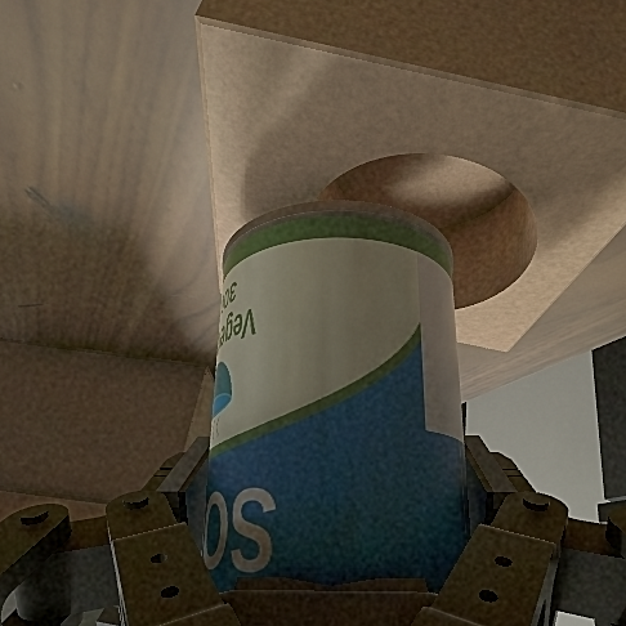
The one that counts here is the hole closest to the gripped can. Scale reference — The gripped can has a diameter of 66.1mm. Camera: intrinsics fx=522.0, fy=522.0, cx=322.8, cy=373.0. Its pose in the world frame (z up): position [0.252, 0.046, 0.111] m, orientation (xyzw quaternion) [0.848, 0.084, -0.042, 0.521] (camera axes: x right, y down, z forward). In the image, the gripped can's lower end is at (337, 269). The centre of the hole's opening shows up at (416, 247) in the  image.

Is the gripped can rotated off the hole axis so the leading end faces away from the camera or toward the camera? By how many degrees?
9 degrees toward
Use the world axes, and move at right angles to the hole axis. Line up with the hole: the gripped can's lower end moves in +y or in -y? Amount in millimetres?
3 mm +y
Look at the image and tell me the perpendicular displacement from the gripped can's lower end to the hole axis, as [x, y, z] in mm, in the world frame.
[22.1, 2.8, 0.0]
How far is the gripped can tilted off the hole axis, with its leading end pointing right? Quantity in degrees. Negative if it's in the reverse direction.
-8
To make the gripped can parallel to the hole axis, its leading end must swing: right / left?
right
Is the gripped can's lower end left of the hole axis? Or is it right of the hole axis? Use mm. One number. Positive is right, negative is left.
-22
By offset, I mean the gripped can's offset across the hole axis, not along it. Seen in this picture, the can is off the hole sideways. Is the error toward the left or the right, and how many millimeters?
Toward the left, 22 mm
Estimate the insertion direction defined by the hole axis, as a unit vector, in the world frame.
[0.00, 0.00, -1.00]
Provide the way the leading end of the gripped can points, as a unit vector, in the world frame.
[-0.16, 0.15, -0.98]
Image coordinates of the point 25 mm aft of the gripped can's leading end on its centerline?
(336, 349)
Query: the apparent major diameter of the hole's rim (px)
232
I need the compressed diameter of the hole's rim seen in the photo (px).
159
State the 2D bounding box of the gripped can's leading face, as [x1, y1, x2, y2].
[223, 199, 452, 316]
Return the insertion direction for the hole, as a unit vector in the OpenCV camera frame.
[0.16, -0.88, 0.45]
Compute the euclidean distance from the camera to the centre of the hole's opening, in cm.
16.3 cm
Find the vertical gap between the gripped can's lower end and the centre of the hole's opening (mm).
11
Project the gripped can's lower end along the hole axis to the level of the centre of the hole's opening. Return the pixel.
(342, 240)
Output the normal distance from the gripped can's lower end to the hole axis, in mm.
22
